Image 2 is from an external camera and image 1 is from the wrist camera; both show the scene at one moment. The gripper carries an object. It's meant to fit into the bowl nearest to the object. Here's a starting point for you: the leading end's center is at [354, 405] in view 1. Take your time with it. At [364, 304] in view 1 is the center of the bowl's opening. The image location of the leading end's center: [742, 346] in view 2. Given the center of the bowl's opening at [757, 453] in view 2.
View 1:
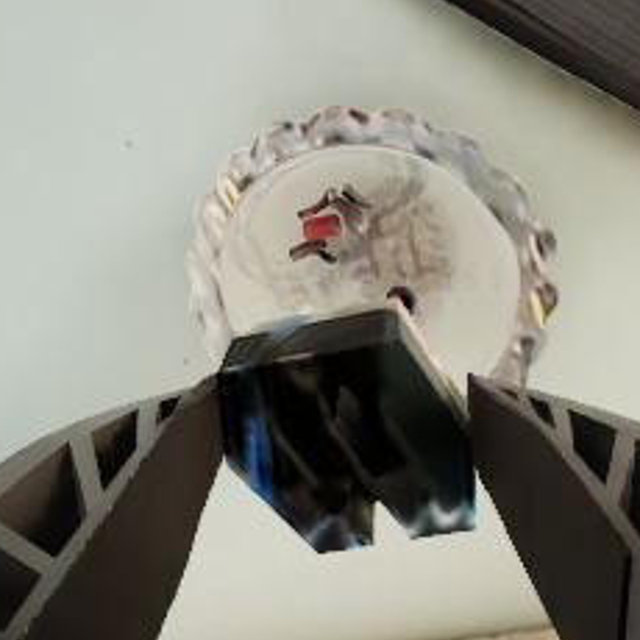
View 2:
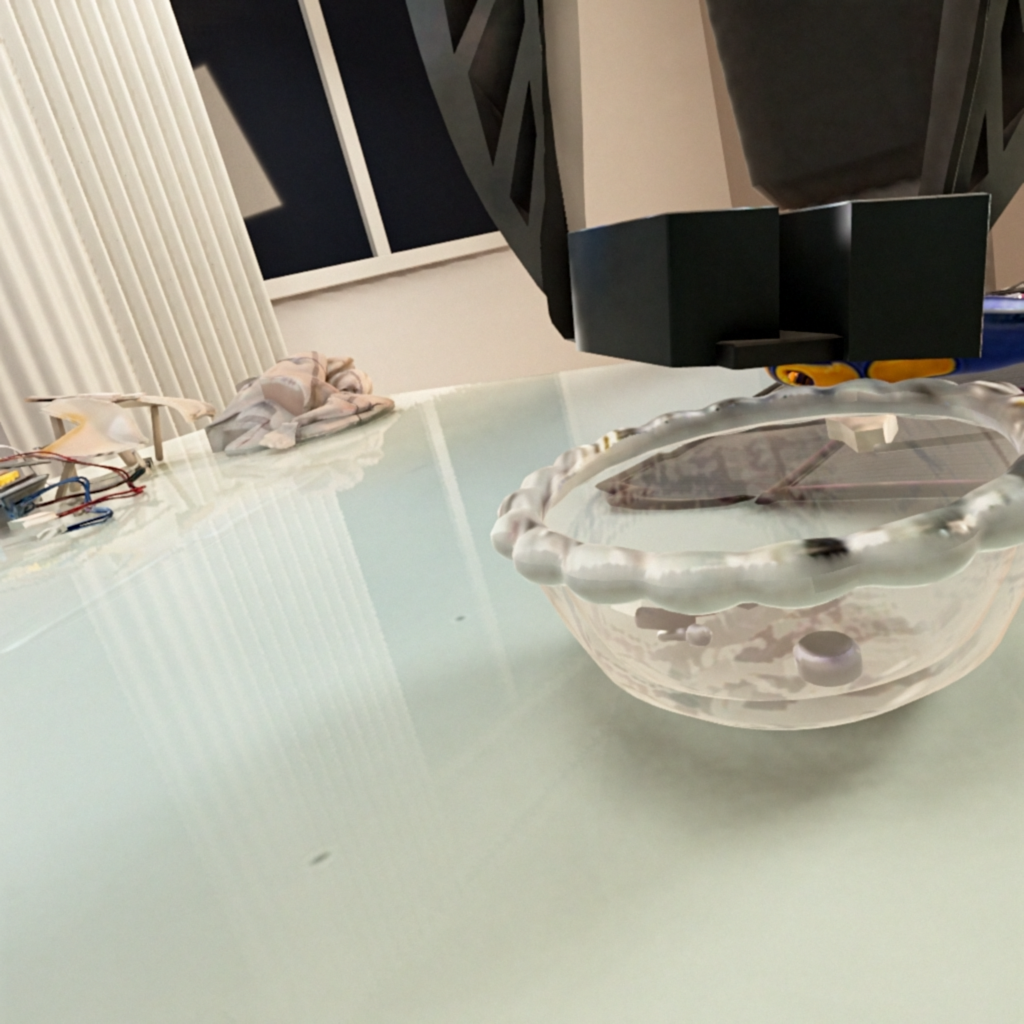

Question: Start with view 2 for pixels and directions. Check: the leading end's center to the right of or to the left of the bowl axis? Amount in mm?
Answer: 0 mm
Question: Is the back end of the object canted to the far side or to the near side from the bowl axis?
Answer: Far side
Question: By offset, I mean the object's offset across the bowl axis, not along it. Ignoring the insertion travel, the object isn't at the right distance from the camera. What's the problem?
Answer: It's too close to the camera.
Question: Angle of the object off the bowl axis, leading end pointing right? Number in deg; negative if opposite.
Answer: -11
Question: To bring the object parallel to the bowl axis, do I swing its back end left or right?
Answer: Left
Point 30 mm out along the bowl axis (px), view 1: [339, 386]
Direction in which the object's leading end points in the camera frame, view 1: [-0.03, -0.38, 0.92]
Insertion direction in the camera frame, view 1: [0.16, -0.44, 0.89]
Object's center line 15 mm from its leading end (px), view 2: [746, 233]
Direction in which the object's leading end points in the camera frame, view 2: [0.05, 0.96, 0.29]
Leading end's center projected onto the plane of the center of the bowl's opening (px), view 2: [763, 477]
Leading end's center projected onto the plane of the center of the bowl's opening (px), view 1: [368, 351]
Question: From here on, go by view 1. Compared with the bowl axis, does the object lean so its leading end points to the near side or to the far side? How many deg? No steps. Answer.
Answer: Far side, 6°
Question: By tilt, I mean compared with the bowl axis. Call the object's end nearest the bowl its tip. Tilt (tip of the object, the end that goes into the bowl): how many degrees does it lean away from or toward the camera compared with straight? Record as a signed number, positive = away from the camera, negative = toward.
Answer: 6°
